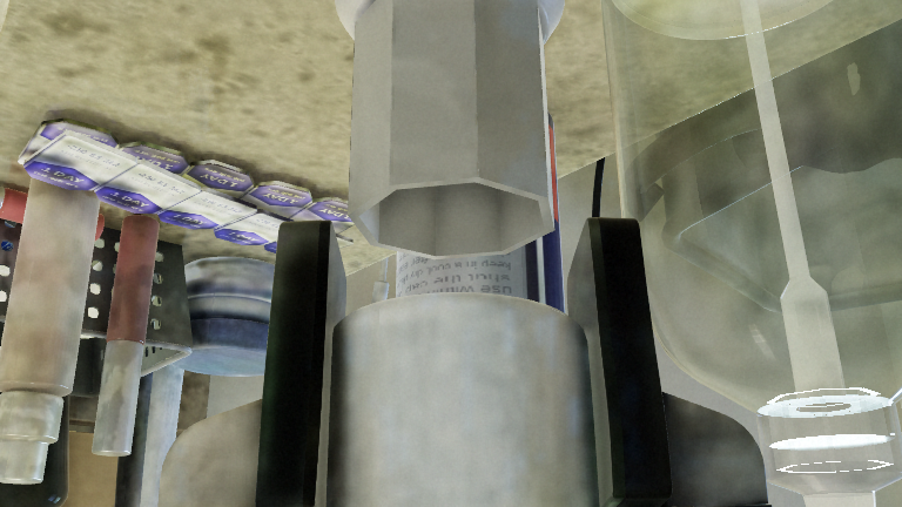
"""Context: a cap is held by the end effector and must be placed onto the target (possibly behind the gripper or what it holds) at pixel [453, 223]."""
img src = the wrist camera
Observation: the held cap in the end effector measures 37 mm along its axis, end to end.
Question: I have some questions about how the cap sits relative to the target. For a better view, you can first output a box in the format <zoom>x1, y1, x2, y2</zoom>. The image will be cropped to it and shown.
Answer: <zoom>220, 37, 690, 507</zoom>
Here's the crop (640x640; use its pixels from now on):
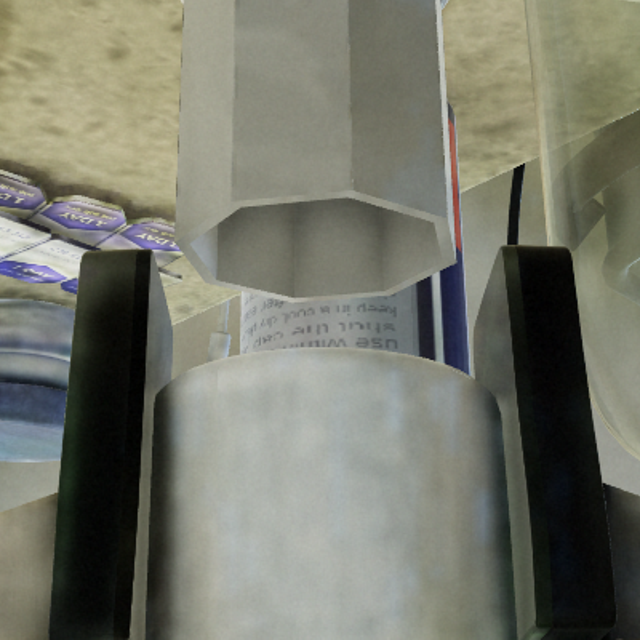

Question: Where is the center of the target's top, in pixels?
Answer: (318, 252)

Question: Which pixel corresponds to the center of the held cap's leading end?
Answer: (324, 402)

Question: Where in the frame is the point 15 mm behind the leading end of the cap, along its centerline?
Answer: (325, 550)

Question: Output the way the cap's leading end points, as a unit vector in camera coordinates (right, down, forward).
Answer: [0.00, -0.91, 0.42]

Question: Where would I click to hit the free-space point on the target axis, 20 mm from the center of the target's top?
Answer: (320, 439)

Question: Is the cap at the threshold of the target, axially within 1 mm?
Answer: No

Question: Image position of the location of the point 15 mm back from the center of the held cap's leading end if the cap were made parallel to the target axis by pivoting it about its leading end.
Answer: (326, 551)

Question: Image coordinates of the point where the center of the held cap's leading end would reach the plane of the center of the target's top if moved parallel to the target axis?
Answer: (322, 260)

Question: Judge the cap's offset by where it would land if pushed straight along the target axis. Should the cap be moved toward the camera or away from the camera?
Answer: toward the camera

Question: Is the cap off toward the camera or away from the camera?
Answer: away from the camera

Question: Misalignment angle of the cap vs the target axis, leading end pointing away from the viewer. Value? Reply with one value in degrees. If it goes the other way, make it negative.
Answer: 4
